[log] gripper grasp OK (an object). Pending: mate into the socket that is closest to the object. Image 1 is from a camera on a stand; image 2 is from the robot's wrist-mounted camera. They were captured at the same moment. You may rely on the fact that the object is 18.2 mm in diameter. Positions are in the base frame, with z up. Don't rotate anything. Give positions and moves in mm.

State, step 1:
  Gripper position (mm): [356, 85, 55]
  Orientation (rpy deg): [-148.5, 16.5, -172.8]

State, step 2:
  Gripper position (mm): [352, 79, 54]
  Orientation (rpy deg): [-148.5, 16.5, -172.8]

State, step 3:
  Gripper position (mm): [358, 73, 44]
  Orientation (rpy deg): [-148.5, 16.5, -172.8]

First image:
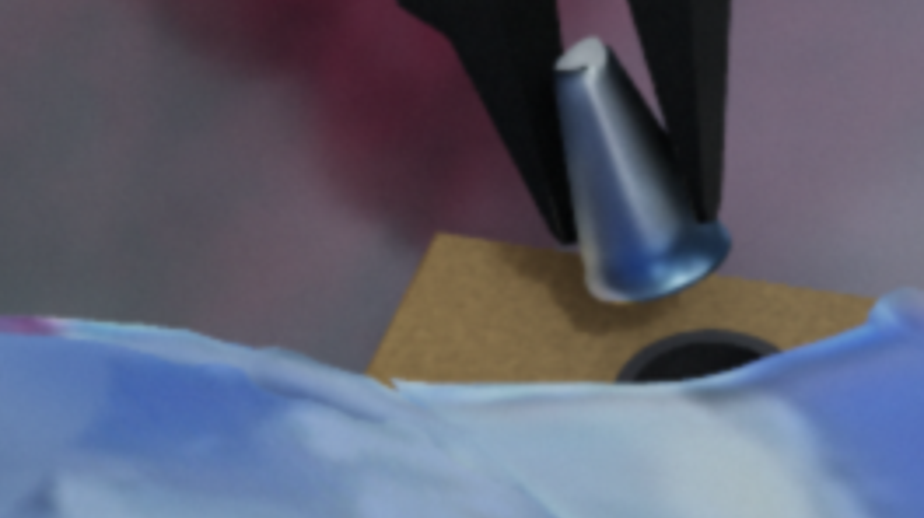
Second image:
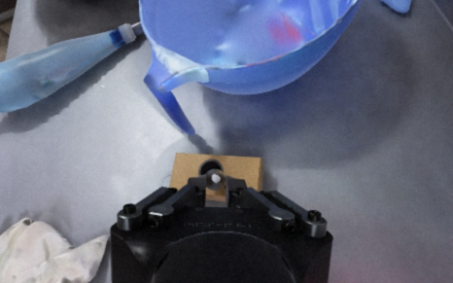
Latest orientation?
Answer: [-148.5, 16.5, -172.8]
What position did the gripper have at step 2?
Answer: [352, 79, 54]
